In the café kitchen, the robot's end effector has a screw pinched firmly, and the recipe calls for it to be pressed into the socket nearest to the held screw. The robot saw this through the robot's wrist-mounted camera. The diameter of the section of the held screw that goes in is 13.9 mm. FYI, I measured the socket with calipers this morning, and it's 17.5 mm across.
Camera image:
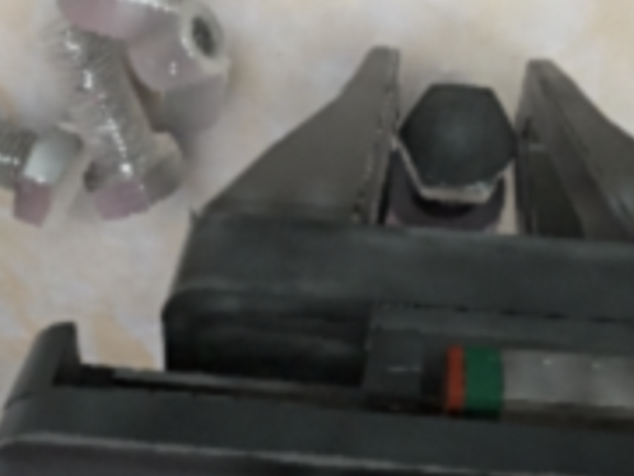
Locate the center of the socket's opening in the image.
(444,183)
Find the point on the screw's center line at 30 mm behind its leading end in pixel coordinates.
(459,141)
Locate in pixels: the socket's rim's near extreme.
(437,218)
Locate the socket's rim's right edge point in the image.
(482,191)
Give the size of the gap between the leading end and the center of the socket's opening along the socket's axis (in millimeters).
1.9 mm
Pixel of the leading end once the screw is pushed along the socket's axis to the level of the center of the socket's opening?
(451,183)
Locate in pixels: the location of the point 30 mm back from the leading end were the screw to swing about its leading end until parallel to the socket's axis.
(465,108)
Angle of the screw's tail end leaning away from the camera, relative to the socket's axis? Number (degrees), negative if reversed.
-14
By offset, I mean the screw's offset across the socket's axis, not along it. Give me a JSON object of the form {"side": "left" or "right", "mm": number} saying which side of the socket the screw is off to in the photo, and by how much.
{"side": "right", "mm": 1.5}
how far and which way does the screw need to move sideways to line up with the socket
1.5 mm left
